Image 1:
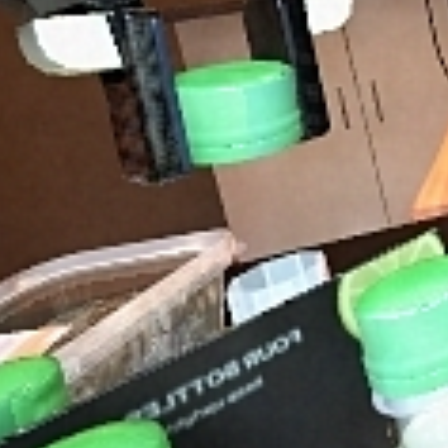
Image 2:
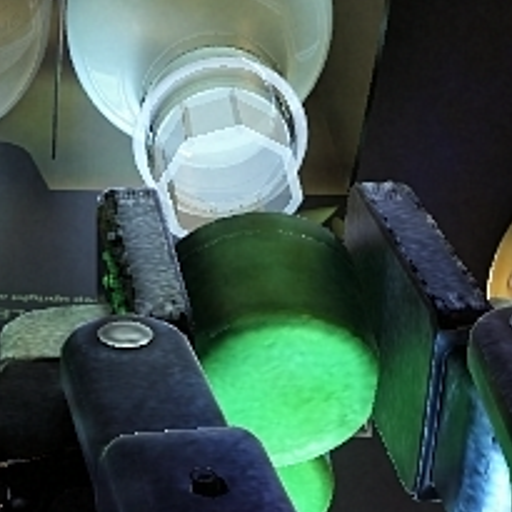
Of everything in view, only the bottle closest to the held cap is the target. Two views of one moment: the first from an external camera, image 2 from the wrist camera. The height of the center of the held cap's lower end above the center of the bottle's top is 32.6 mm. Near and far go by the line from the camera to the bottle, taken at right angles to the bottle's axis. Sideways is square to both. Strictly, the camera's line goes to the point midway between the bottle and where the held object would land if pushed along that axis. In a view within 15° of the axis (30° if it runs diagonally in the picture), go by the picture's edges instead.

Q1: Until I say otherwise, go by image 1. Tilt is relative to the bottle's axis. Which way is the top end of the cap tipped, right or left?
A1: It's tipped right.
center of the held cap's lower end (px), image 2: (251, 296)
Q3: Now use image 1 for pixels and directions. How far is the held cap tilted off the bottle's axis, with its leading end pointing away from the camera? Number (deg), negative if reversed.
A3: 7.8
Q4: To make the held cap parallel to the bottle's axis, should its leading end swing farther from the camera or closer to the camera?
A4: closer
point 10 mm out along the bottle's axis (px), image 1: (266, 233)
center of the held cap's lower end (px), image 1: (238, 143)
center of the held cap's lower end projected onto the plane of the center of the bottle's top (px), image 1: (271, 270)
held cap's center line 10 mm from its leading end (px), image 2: (263, 351)
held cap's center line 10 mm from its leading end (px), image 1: (234, 103)
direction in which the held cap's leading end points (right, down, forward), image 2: [-0.02, -0.64, 0.77]
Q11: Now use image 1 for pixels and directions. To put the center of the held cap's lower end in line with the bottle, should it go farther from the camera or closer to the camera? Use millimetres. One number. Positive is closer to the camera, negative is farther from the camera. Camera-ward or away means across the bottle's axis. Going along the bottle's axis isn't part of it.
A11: 2
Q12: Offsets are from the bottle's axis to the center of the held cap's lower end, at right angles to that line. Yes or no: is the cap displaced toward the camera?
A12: No
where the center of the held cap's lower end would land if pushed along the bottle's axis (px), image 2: (229, 177)
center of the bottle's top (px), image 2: (229, 191)
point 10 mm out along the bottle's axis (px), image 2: (235, 224)
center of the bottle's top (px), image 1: (276, 271)
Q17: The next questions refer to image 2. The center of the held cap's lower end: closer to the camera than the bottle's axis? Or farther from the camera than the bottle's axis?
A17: closer
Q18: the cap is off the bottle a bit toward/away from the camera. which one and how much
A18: toward, 2 mm
